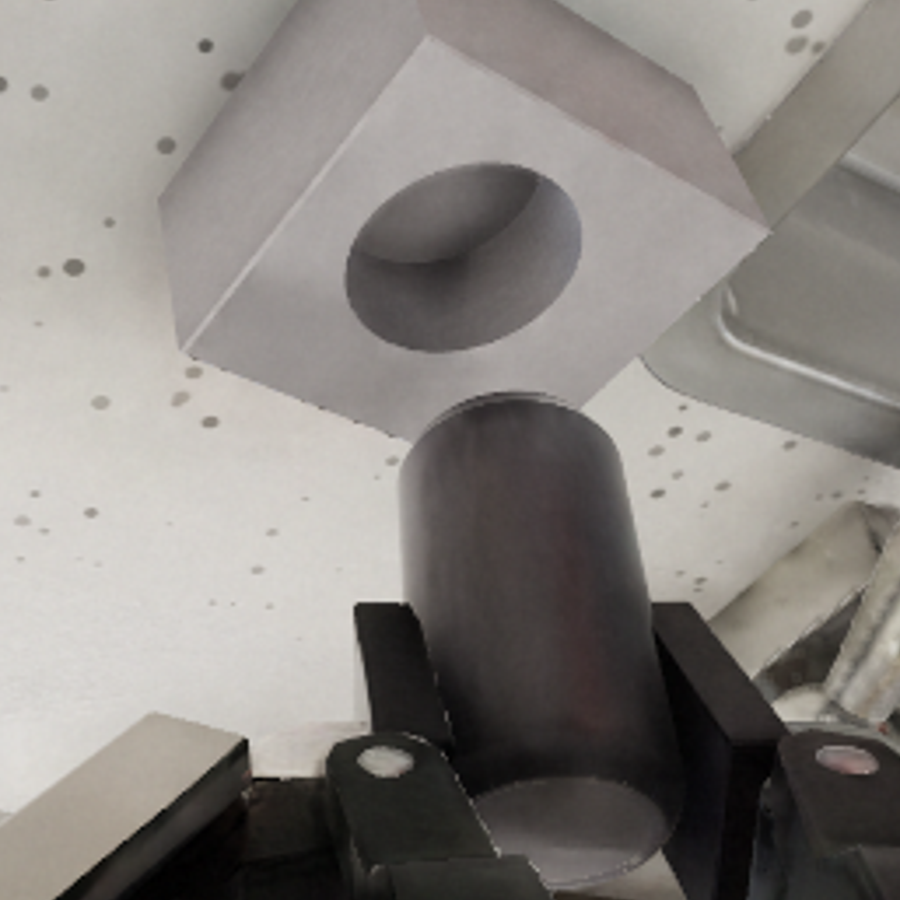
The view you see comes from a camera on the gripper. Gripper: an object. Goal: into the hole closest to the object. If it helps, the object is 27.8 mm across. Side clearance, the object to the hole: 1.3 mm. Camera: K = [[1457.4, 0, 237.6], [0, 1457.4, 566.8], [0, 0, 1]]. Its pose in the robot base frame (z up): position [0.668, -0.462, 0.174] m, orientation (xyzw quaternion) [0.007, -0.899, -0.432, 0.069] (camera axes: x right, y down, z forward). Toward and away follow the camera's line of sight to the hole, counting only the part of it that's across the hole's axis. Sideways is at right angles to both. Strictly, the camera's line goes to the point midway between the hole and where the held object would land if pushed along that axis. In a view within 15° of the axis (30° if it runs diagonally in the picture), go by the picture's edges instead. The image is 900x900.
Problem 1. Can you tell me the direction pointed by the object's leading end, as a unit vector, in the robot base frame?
[-0.15, 0.04, -0.99]
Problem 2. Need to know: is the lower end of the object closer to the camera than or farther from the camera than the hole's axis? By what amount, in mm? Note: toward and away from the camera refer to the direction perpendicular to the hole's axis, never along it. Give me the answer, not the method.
14.8 mm farther
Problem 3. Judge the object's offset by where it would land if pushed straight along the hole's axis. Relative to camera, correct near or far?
Near
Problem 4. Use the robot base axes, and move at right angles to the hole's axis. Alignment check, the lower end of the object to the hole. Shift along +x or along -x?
+x
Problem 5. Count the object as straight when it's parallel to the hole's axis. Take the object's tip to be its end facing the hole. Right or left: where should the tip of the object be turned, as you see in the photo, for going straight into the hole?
left
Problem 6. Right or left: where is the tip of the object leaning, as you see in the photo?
right
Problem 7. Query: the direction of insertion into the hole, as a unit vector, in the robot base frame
[0.00, 0.00, -1.00]
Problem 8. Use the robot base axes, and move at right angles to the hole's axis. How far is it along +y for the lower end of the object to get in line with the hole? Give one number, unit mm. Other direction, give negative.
-14.5
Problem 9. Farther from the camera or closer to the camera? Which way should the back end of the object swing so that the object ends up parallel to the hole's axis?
Farther
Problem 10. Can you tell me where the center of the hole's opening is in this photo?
[463, 263]
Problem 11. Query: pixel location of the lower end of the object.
[505, 461]
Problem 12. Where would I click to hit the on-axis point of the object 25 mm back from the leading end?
[525, 613]
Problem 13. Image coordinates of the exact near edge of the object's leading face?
[483, 390]
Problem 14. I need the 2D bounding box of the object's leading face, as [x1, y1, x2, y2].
[407, 387, 606, 527]
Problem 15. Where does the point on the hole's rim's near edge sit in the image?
[434, 172]
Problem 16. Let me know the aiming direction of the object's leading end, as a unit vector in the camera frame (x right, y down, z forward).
[0.03, -0.75, 0.66]
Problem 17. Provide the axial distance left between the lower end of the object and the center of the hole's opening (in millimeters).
20.8
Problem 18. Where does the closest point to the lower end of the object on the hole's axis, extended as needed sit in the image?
[501, 378]
